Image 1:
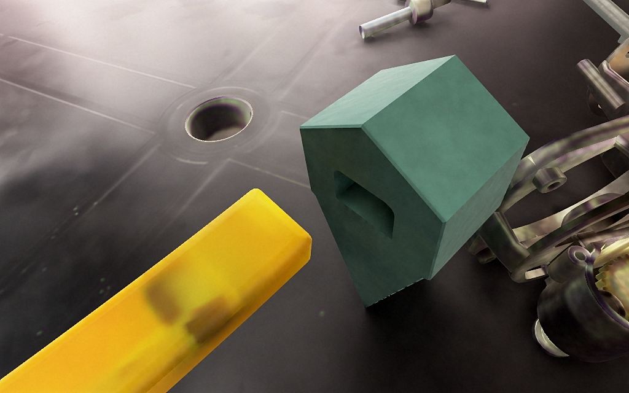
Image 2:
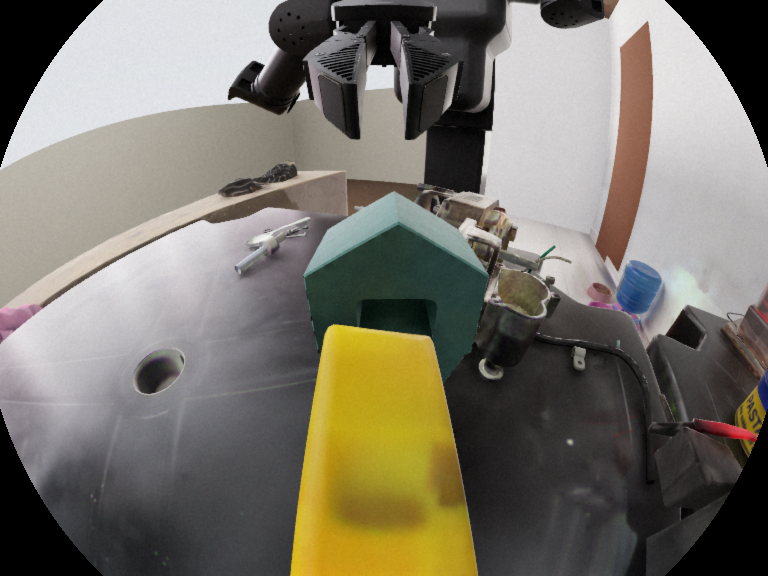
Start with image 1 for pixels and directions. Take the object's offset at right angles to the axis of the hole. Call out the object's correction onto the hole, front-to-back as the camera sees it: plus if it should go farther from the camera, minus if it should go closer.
+6.4 mm

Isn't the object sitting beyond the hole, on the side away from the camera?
No

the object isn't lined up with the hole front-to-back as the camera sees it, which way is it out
forward, toward the camera

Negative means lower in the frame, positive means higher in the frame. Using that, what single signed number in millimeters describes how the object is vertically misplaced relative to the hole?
+9.4 mm
